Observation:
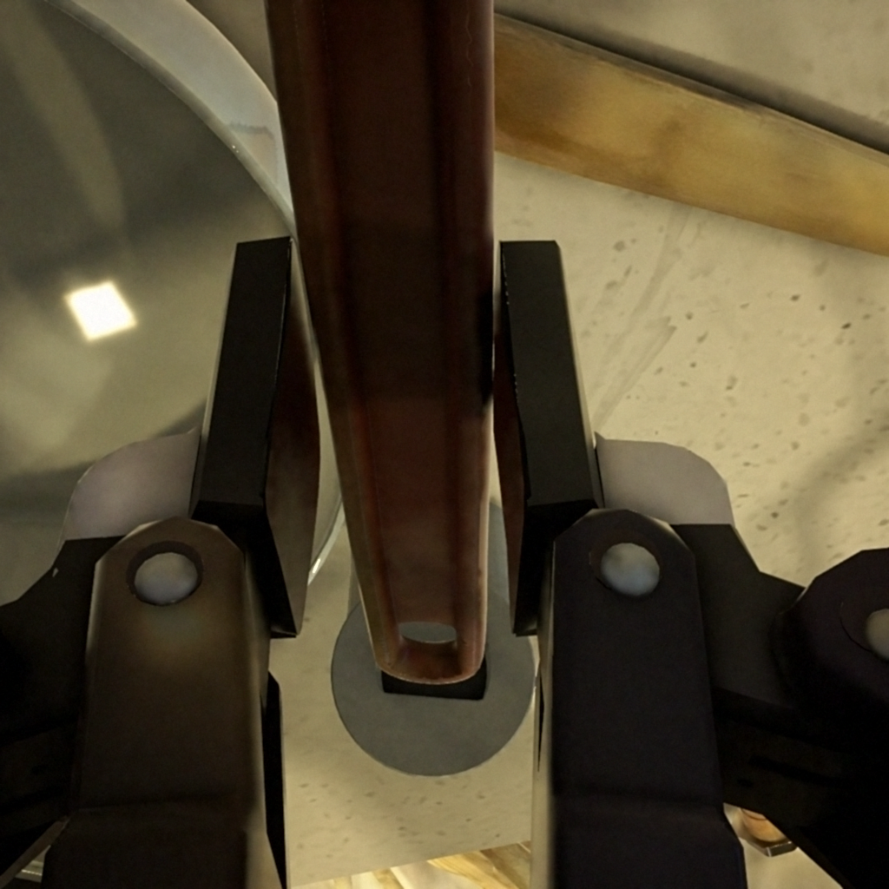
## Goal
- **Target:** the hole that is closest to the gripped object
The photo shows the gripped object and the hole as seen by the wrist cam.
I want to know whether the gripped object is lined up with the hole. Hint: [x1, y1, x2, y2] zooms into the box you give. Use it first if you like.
[270, 510, 560, 800]
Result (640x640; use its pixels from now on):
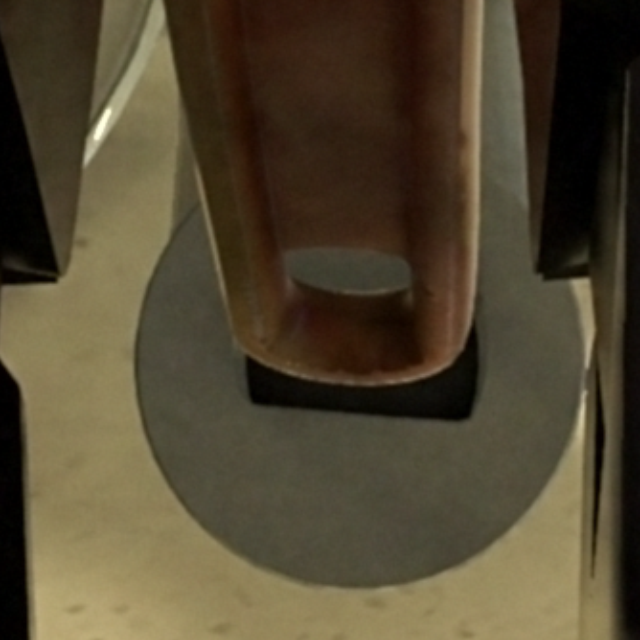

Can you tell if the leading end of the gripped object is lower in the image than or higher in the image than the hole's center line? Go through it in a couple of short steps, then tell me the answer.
Leading end at (354, 350), hole at (360, 355)
Gap along the axis ≈ 35.0 mm
Pushed straight in, it lands at (358, 378)
Its miss has a component of 23.0 px down in the image
Scale that way ≈ 10.04 px/mm
Offset = 23.0 / 10.04 = 2.3 mm
Answer: lower

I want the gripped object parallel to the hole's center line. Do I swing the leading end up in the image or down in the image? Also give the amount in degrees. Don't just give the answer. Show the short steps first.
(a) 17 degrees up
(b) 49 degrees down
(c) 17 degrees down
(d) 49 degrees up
Leading end at (354, 350)
50 mm back along its center line: (336, 82)
If it were straight, that would be at (345, 288)
The difference has a component of 210.4 px up in the image
At about 14.73 px/mm, that's 210.4 / 14.73 = 14.3 mm
Its back end leans asin(14.3 / 50) = 17° that way, so its leading end points down in the image
Answer: a

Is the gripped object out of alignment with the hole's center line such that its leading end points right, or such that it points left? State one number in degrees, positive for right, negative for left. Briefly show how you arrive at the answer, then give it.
Leading end at (354, 350)
50 mm back along its center line: (336, 82)
If it were straight, that would be at (345, 288)
The difference has a component of 9.8 px left
At about 14.75 px/mm, that's 9.8 / 14.75 = 0.7 mm
Its back end leans asin(0.7 / 50) = 1° that way, so its leading end points right
Answer: 1

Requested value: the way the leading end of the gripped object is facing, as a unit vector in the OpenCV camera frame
[0.01, 0.55, 0.84]
